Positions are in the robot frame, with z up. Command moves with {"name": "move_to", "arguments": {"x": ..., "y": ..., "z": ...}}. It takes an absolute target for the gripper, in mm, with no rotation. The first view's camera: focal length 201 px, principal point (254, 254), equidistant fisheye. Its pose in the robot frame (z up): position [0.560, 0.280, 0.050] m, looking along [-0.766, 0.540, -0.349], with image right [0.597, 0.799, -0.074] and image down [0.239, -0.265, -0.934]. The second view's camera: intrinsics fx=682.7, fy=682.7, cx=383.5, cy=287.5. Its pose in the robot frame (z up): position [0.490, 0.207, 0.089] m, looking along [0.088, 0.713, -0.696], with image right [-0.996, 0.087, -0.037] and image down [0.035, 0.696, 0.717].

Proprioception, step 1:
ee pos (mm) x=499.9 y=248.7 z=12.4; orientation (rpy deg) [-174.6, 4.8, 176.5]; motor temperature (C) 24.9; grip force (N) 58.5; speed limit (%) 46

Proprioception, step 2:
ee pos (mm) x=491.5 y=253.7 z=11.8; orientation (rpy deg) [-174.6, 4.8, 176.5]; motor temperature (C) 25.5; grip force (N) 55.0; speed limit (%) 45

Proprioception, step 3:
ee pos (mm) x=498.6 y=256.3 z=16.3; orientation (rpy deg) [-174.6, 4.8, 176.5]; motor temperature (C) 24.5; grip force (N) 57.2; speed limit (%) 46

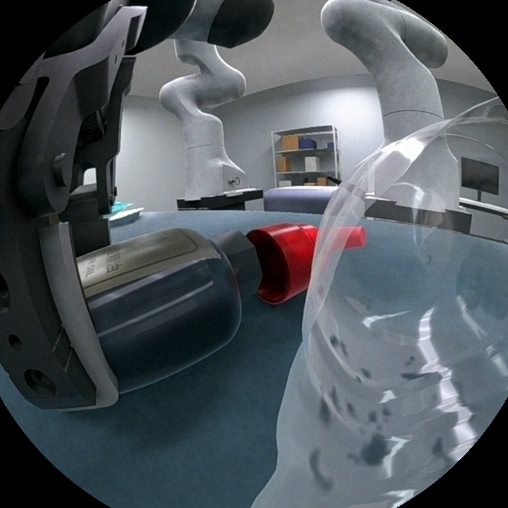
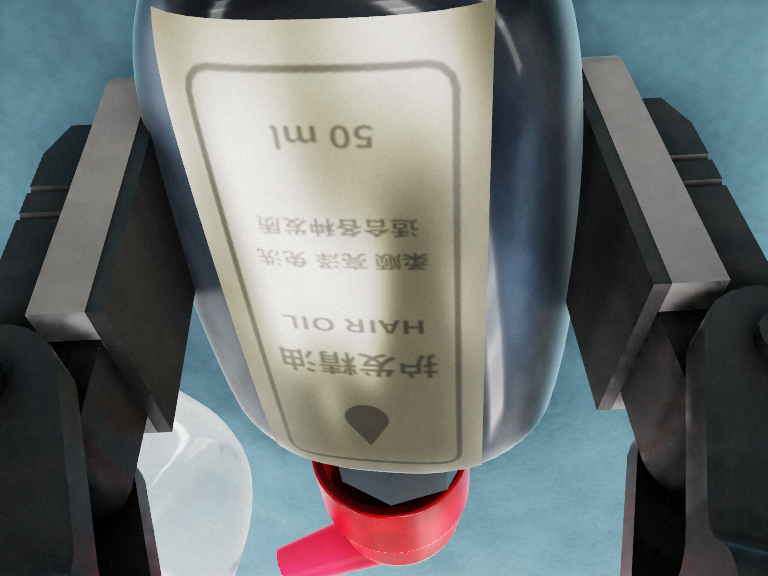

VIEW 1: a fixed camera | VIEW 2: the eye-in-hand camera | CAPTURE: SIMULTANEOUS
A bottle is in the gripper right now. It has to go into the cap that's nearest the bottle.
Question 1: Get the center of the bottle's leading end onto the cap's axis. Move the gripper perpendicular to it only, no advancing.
{"name": "move_to", "arguments": {"x": 501.4, "y": 256.2, "z": 12.0}}
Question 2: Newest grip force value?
57.2 N
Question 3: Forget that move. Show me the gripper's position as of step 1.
x=499.9 y=248.7 z=12.4
